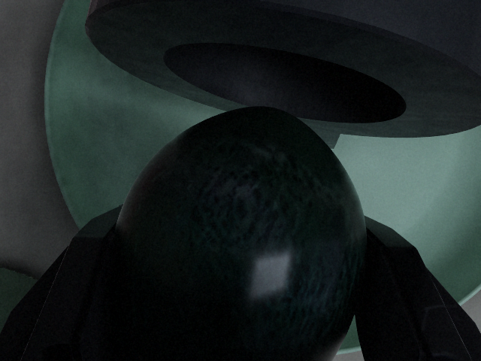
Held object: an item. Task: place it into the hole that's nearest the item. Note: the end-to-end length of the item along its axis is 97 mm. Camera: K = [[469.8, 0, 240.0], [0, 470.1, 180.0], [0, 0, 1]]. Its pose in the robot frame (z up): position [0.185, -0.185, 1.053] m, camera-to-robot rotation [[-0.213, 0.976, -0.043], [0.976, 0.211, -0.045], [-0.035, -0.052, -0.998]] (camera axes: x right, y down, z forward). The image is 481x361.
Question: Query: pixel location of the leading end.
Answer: [275, 108]
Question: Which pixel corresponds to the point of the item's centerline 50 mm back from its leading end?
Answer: [223, 314]
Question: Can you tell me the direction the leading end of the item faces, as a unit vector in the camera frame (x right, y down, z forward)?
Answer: [0.24, -0.96, -0.15]
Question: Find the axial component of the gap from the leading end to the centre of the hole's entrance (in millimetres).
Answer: 6.5 mm
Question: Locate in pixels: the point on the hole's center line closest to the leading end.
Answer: [276, 116]
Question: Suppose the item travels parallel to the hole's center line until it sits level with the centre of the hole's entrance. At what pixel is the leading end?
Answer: [281, 79]
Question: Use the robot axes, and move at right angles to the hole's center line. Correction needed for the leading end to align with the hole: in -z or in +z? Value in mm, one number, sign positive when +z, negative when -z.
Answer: -9.2
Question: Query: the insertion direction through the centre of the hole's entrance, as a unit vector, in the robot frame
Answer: [-1.00, 0.00, 0.00]
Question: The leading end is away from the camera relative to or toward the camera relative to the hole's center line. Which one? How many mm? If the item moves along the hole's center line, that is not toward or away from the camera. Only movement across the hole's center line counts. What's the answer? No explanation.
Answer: Toward, 9.2 mm
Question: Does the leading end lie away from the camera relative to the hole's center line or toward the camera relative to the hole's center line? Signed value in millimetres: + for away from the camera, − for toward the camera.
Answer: -9.2
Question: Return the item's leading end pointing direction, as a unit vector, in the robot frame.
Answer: [-0.98, 0.03, 0.19]
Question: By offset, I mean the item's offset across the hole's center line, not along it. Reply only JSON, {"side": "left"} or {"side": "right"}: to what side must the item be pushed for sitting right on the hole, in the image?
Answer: {"side": "right"}
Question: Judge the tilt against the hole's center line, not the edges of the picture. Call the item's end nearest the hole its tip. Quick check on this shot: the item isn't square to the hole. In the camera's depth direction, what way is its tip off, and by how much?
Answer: Toward the camera, 11°
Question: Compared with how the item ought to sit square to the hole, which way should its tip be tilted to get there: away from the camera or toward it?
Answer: Away from the camera
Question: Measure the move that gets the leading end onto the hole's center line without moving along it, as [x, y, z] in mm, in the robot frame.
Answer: [0.0, 0.7, -9.2]
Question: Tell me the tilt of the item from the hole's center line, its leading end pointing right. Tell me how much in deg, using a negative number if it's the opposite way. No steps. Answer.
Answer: 2
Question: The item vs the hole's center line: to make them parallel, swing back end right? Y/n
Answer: Yes
